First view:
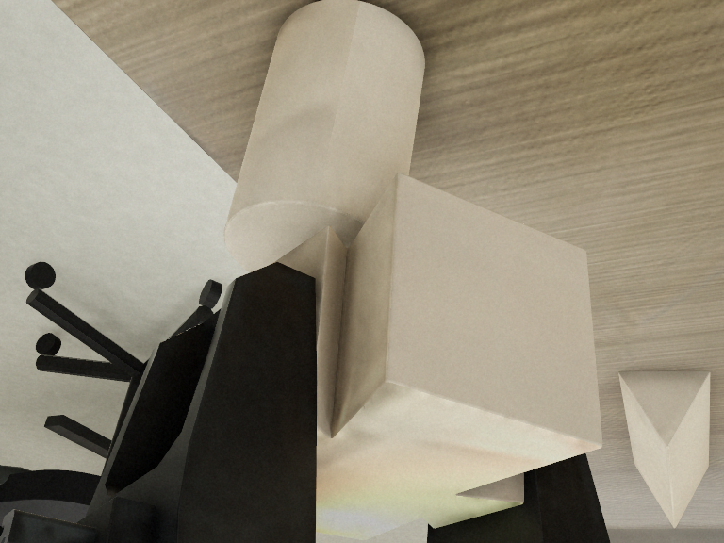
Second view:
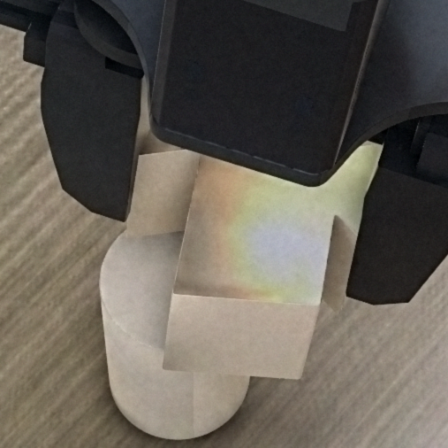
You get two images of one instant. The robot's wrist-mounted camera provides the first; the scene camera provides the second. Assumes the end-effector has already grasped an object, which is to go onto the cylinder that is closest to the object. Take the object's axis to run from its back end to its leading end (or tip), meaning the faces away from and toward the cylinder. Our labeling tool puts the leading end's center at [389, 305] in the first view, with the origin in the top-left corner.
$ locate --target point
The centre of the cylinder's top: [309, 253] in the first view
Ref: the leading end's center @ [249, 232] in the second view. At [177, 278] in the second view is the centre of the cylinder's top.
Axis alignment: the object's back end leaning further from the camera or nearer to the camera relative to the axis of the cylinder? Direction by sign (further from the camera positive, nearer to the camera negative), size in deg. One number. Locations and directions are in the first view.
-1
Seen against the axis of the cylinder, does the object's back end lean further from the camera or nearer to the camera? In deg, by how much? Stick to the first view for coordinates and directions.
1° nearer
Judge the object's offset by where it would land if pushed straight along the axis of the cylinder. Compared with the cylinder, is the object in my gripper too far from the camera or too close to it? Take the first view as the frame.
It's too close to the camera.
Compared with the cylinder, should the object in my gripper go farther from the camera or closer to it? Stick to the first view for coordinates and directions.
It should go farther from the camera.
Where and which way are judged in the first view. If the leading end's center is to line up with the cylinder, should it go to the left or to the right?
left
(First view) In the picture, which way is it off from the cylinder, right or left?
right
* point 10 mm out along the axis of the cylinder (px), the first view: [298, 305]
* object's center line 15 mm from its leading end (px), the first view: [384, 390]
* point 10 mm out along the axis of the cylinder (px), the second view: [176, 255]
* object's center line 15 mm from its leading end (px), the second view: [257, 192]
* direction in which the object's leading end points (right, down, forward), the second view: [-0.17, 0.54, 0.82]
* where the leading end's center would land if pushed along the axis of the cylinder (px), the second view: [249, 252]
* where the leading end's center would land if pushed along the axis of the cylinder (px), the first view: [395, 262]
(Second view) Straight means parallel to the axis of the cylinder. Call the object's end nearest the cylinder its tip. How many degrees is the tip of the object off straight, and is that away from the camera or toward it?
2°, toward the camera
